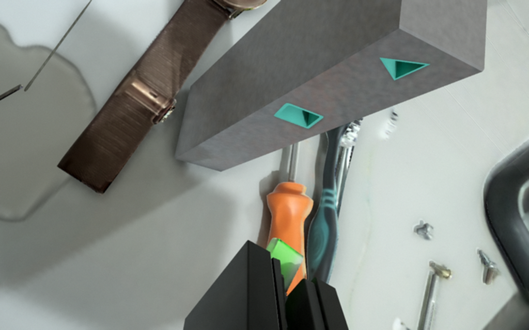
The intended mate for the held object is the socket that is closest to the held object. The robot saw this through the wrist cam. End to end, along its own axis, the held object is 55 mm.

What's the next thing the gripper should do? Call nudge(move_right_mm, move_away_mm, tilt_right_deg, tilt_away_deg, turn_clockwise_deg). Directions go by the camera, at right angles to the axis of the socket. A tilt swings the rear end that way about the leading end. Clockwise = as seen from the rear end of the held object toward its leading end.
nudge(-2.8, -0.6, 19, 2, 0)
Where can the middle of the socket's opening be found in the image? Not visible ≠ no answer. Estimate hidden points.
(298, 116)
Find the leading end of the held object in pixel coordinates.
(288, 245)
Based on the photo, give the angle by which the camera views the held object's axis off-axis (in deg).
82°
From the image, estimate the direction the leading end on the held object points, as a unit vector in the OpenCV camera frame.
[0.48, -0.84, 0.26]
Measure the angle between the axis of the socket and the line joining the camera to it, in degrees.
68°
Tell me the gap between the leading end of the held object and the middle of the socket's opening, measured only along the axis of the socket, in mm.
36.1 mm
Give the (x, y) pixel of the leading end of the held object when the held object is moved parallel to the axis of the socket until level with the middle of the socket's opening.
(308, 118)
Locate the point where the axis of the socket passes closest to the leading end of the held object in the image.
(278, 243)
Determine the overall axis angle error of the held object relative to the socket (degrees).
19°
